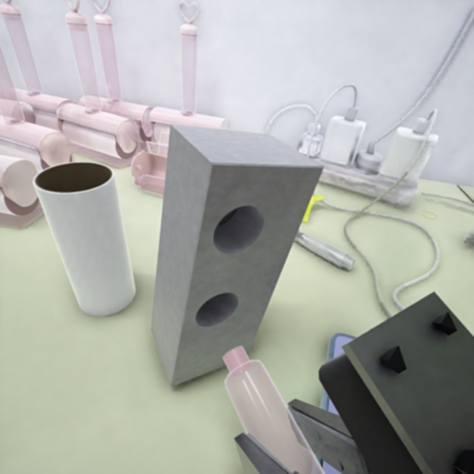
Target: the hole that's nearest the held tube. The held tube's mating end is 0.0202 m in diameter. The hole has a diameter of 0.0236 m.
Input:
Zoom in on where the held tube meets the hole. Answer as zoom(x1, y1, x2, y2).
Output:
zoom(110, 214, 370, 474)
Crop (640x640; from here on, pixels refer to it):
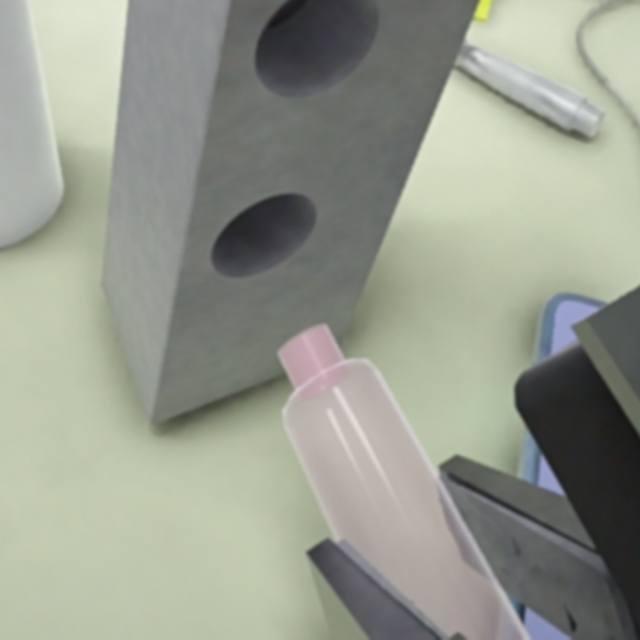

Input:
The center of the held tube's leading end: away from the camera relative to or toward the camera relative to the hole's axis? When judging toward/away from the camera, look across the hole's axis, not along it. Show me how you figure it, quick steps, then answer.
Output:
Leading end at (302, 339), hole at (265, 236)
Gap along the axis ≈ 17.3 mm
Pushed straight in, it lands at (264, 271)
Its miss has a component of 28.9 px away from the camera
Scale that way ≈ 2.57 px/mm
Offset = 28.9 / 2.57 = 11.2 mm
Answer: Away

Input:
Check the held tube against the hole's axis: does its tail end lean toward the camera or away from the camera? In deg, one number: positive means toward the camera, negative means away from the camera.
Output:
-12

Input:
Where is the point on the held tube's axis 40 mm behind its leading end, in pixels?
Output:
(414, 559)

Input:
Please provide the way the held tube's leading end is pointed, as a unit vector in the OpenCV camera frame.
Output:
[-0.47, -0.71, 0.52]

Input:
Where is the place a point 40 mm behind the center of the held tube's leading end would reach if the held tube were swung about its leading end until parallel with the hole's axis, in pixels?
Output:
(420, 551)
